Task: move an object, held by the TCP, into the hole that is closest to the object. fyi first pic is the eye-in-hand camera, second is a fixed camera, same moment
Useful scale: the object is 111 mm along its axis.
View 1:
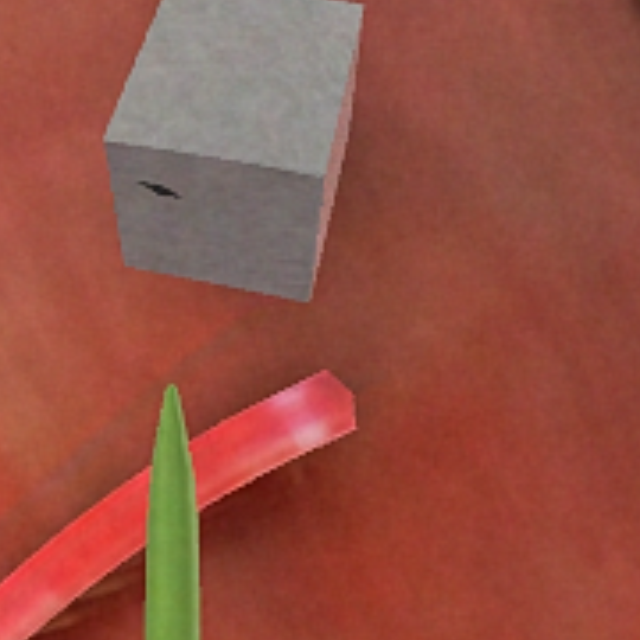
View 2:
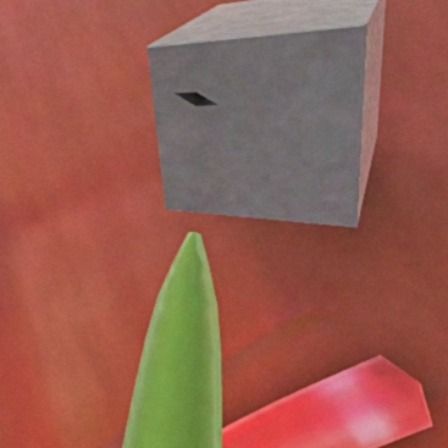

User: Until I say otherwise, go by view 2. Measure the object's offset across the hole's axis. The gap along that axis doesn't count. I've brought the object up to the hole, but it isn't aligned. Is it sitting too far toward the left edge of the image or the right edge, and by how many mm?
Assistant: The right edge, 9.5 mm
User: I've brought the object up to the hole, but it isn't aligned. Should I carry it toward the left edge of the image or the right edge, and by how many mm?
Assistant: The left edge, 9.5 mm
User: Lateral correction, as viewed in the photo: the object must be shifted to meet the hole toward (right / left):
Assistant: Left
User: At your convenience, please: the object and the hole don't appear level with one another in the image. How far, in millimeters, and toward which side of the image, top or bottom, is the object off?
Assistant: Toward the bottom, 6.1 mm
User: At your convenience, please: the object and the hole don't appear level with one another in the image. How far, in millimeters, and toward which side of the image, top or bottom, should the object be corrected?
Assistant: Toward the top, 6.1 mm
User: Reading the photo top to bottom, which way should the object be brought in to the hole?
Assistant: Toward the top
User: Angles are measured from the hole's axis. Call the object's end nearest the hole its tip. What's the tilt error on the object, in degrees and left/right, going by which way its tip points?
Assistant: 15° left
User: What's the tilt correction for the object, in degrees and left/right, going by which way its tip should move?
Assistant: 15° right
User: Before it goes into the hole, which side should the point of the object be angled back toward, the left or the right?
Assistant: It should be angled back toward the right.
